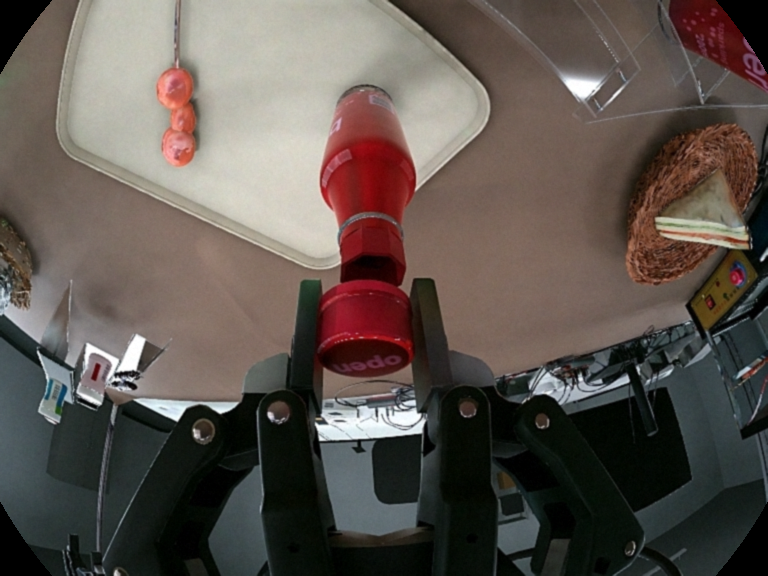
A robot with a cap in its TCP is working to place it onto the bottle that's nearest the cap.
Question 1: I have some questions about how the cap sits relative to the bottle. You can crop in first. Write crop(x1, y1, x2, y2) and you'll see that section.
crop(240, 170, 460, 390)
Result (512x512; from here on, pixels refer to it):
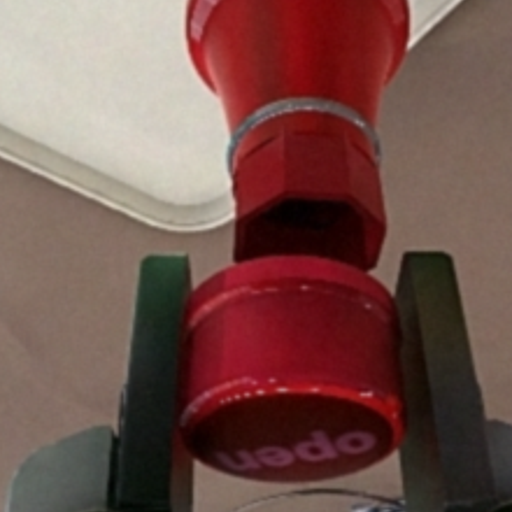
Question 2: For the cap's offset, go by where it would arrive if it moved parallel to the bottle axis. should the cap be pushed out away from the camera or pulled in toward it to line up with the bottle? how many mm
pushed out away from the camera, 2.2 mm
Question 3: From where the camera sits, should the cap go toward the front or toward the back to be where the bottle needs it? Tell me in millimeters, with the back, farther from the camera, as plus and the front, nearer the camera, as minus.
+2.2 mm
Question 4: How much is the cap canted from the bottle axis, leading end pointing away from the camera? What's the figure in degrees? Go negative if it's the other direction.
1.3
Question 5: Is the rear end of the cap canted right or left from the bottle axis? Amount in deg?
Left, 0.5 degrees
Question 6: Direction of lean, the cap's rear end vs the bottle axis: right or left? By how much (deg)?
Left, 0.5 degrees
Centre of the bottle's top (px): (308, 245)
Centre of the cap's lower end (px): (290, 327)
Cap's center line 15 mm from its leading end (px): (292, 427)
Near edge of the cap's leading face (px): (285, 254)
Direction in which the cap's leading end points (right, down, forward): [-0.05, -0.77, 0.64]
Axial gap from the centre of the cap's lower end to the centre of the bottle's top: 16.3 mm
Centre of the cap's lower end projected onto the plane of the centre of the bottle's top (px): (287, 236)
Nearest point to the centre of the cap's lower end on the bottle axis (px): (313, 335)
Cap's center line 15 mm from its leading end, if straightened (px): (293, 428)
